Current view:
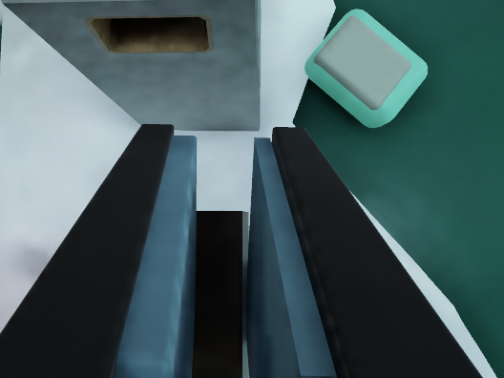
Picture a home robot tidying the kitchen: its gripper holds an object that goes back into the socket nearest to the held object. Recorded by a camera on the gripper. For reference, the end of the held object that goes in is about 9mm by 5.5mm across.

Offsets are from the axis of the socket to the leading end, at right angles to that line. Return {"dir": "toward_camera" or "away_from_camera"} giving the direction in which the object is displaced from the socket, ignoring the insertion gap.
{"dir": "away_from_camera"}
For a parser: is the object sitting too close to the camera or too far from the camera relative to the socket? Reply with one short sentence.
It is too far from the camera.
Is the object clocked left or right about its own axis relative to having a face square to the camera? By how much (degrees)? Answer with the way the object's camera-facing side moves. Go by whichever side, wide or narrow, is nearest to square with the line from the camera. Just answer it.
20.8° left
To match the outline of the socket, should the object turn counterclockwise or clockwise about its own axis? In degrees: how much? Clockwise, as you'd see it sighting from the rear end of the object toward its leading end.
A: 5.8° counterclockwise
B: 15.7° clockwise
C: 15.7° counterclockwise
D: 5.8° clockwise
B
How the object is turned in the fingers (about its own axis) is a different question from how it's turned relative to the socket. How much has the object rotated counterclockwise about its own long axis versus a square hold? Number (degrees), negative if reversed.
21.4
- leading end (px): (217, 211)
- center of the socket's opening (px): (153, 36)
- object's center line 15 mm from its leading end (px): (215, 318)
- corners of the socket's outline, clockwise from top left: (82, 19), (204, 16), (214, 51), (110, 52)
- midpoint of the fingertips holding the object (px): (220, 231)
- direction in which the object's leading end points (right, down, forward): [0.02, -0.99, 0.16]
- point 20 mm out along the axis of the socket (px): (145, 195)
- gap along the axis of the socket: 21.2 mm
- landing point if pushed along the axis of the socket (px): (221, 72)
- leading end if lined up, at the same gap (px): (145, 205)
